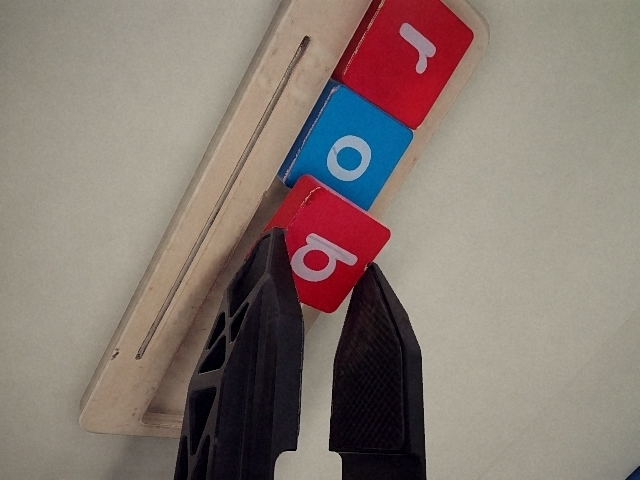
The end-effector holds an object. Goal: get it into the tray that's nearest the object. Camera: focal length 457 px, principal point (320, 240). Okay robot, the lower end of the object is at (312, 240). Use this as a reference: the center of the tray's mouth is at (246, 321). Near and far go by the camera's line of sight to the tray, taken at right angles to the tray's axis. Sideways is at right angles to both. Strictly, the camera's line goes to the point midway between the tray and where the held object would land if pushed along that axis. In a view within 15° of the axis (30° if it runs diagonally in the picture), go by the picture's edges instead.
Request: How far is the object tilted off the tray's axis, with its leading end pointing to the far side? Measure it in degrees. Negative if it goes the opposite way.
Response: 0

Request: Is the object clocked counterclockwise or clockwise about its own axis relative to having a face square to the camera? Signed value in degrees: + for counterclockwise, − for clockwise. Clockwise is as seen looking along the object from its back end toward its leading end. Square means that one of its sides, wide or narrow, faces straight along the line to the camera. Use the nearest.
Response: 18

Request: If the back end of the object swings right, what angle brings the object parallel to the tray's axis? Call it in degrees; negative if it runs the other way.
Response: -1

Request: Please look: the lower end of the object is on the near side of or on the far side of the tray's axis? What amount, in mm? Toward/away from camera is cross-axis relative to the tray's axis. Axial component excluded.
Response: 24 mm to the near side

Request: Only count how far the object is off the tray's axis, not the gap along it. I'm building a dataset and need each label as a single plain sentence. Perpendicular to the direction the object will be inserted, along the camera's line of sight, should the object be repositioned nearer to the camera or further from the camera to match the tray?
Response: It should be repositioned further from the camera.

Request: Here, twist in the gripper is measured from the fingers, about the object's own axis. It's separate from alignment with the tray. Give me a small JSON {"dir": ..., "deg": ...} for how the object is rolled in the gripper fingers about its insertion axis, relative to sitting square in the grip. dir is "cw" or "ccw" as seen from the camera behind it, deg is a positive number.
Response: {"dir": "cw", "deg": 6}

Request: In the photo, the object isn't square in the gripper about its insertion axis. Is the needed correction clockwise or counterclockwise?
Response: Counterclockwise

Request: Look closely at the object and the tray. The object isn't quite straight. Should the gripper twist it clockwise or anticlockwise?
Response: anticlockwise

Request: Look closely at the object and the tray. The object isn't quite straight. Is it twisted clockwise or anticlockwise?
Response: clockwise

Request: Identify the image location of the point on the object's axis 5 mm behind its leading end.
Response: (319, 248)

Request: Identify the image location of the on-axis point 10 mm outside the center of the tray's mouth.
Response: (254, 339)

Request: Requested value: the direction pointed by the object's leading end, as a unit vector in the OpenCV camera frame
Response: [-0.40, -0.46, 0.79]

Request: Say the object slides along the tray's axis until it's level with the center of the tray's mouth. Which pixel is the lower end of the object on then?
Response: (299, 223)
